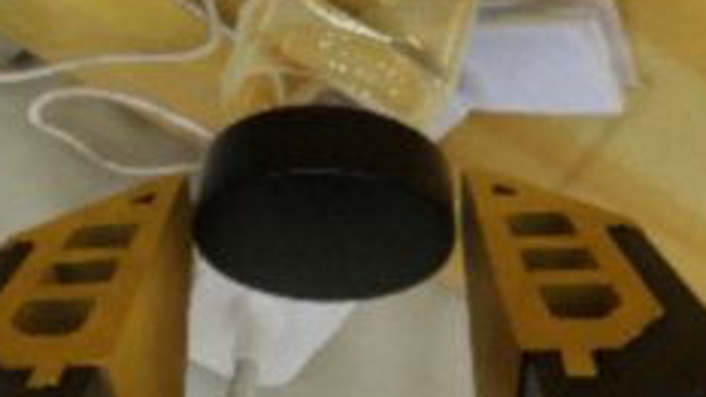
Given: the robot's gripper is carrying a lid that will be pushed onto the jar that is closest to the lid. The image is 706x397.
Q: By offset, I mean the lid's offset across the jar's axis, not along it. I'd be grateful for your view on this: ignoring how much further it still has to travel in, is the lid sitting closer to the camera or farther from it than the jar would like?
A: closer
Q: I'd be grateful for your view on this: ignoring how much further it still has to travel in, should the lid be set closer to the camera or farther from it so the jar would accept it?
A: farther
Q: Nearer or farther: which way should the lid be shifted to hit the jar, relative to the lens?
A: Farther
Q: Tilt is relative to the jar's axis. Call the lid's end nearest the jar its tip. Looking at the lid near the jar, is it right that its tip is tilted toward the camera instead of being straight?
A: No
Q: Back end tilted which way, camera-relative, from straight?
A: Toward the camera.
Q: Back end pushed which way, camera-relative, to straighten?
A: Away from the camera.
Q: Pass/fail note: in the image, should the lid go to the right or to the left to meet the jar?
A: To the left
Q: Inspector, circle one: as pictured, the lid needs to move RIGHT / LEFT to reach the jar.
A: Left
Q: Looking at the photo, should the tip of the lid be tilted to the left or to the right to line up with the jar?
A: To the right.
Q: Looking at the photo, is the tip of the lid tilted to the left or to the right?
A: To the left.
